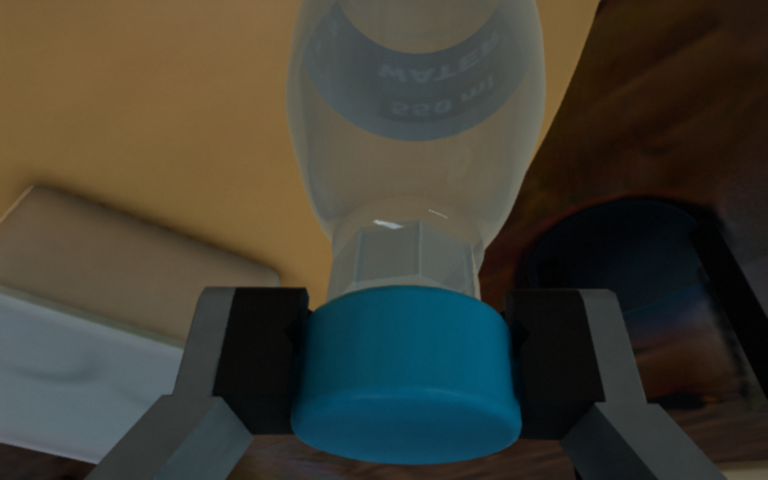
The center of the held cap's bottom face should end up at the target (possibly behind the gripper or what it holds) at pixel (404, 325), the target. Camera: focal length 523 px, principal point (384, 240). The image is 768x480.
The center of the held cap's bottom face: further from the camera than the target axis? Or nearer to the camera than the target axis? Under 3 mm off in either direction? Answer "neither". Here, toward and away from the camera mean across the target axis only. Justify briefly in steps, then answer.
Leading end at (405, 335), target at (404, 325)
Gap along the axis ≈ 3.4 mm
Pushed straight on, it lands at (406, 317)
Its miss has a component of 8.3 px nearer to the camera
Scale that way ≈ 3.7 px/mm
Offset = 8.3 / 3.7 = 2.2 mm
Final answer: neither

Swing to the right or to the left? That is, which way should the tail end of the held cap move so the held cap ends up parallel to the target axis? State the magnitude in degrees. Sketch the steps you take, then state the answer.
Leading end at (405, 335)
10 mm back along its center line: (405, 400)
If it were straight, that would be at (403, 397)
The difference has a component of 1.7 px to the right
At about 7.22 px/mm, that's 1.7 / 7.22 = 0.2 mm
Its tail end leans asin(0.2 / 10) = 1° that way, so its leading end points to the left
Final answer: left, 1 degree

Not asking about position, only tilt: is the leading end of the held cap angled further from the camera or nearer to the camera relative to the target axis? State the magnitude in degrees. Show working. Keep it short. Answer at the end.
If it were straight, the held cap would be seen about 56° from end-on
It's seen about 64° from end-on
Its tail end leans 64 - 56 = 8° further from the camera, so its leading end points nearer to the camera
Final answer: nearer, 8 degrees
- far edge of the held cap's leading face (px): (403, 375)
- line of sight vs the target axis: 55 degrees
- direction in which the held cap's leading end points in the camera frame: [0.03, -0.80, 0.60]
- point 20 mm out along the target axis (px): (399, 451)
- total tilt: 7 degrees
